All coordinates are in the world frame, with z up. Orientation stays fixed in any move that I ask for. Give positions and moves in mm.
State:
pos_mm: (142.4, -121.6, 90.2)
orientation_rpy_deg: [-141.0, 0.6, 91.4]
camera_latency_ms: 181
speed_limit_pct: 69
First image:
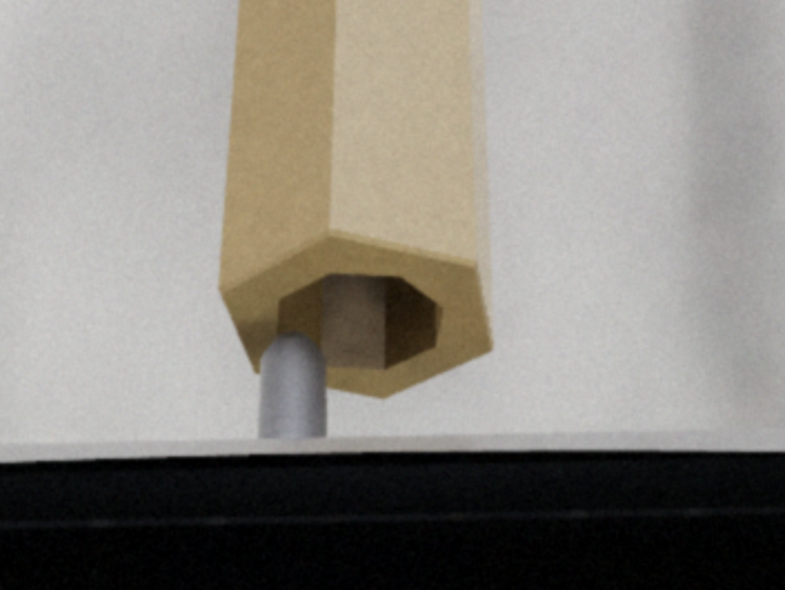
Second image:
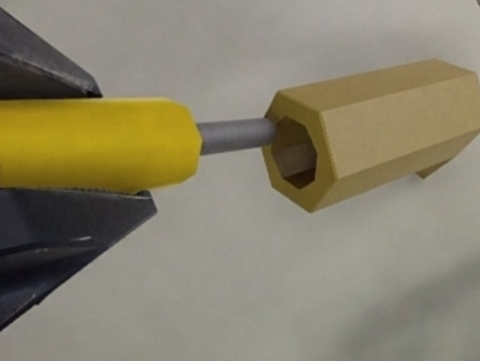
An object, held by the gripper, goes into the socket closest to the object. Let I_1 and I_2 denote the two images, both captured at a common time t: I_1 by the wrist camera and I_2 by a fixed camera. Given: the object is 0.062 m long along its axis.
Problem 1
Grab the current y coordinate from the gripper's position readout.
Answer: -121.6 mm
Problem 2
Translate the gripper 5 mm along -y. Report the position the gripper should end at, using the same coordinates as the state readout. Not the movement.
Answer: (142.4, -126.6, 90.2)
